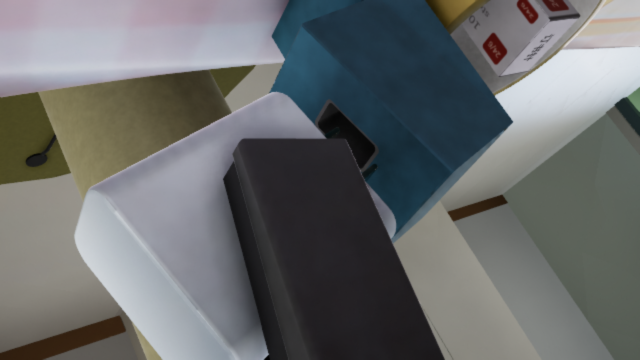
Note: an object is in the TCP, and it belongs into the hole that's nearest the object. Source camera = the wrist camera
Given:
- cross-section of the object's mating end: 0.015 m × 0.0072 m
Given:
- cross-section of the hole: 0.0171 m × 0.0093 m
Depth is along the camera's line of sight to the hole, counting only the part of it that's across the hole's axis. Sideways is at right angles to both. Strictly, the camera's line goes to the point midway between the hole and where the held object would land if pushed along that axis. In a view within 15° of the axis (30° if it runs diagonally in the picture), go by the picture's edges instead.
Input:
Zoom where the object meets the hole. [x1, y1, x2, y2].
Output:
[180, 80, 440, 340]
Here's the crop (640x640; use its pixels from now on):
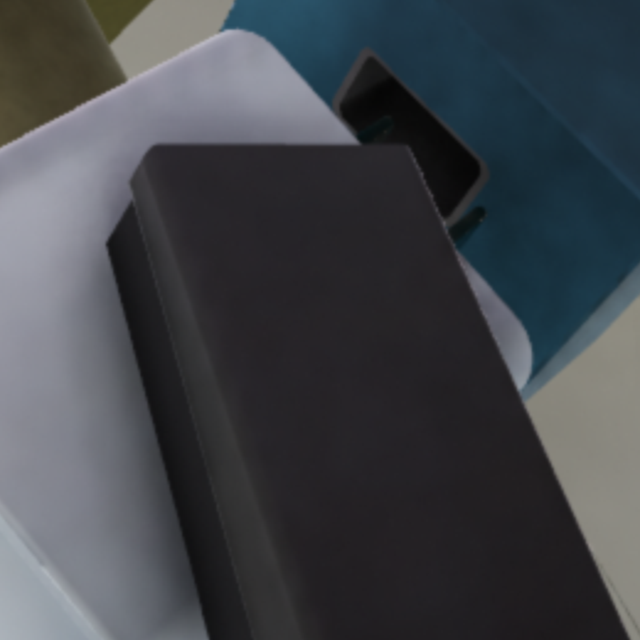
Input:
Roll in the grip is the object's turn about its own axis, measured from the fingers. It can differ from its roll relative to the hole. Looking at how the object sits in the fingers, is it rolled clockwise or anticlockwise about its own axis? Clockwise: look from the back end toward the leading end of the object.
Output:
anticlockwise
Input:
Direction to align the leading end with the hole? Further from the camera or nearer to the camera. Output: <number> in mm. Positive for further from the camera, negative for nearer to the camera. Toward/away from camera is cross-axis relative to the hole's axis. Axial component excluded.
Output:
1.9
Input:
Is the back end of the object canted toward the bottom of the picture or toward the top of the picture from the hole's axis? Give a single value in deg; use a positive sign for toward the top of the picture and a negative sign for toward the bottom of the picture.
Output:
-1.1
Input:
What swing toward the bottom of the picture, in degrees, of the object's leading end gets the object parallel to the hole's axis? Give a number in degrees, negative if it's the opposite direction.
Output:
1.1
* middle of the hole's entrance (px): [408, 138]
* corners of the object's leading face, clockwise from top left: [391, 108], [492, 211], [461, 250], [364, 150]
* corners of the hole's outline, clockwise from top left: [369, 52], [485, 168], [445, 222], [335, 110]
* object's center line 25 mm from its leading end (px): [266, 289]
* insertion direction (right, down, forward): [0.63, -0.41, 0.66]
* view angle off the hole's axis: 44.3°
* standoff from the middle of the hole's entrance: 2.8 mm
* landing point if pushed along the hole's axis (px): [443, 169]
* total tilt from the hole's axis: 1.1°
